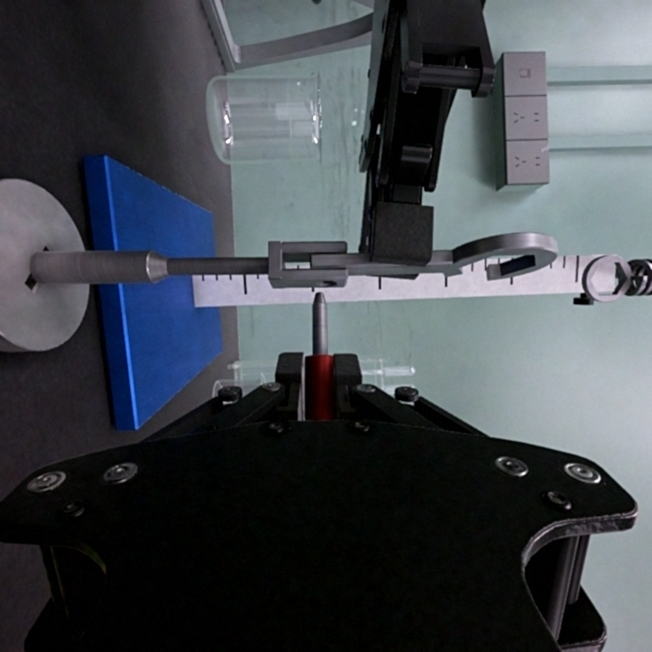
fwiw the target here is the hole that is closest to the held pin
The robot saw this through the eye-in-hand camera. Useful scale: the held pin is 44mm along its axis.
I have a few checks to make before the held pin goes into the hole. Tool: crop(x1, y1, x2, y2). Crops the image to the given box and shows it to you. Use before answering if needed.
crop(230, 240, 370, 380)
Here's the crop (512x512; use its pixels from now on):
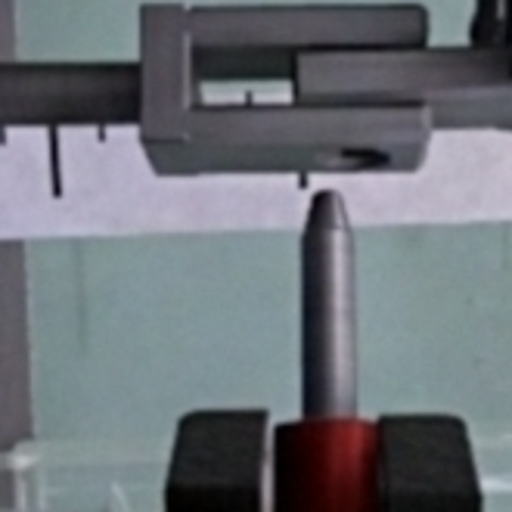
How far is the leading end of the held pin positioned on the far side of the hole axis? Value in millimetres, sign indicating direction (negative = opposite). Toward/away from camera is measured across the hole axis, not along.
-0.1
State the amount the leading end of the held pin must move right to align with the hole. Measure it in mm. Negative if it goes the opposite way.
+2.5
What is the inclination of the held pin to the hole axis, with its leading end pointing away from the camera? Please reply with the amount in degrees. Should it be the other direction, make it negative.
+3.6
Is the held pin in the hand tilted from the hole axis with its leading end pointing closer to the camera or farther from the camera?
Farther
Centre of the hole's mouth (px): (353, 157)
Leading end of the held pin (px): (326, 192)
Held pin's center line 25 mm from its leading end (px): (329, 463)
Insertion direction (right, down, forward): [-0.01, -0.98, 0.18]
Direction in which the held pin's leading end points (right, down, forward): [-0.02, -0.97, 0.24]
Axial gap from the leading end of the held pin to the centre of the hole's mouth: 3.3 mm
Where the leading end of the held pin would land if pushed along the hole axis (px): (326, 157)
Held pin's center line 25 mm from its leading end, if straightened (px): (329, 465)
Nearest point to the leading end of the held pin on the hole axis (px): (353, 192)
